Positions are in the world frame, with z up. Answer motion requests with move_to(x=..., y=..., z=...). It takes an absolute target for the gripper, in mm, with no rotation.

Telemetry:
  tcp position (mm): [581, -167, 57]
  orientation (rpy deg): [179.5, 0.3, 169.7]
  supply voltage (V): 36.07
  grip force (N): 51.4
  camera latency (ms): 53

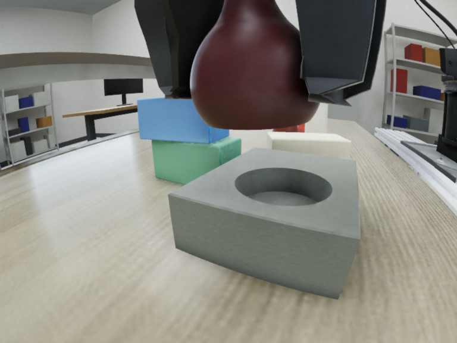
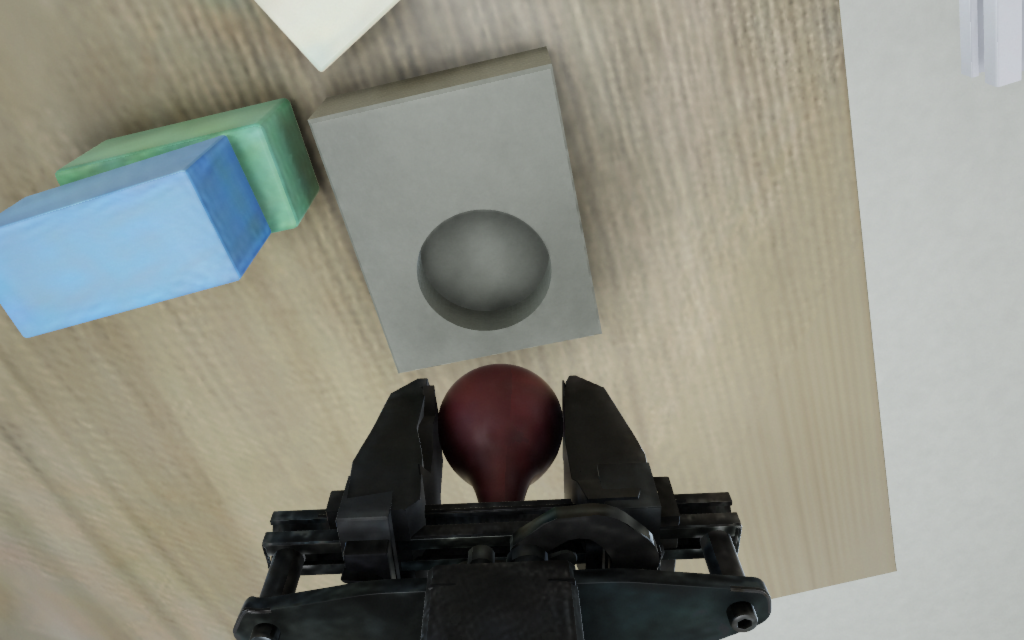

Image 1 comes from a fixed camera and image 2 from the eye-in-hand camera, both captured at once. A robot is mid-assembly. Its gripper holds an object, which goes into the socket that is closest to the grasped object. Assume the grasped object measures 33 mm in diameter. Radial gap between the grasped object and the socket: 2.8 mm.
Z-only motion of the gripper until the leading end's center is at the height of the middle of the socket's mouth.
move_to(x=581, y=-167, z=29)

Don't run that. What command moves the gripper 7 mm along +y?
move_to(x=581, y=-160, z=57)
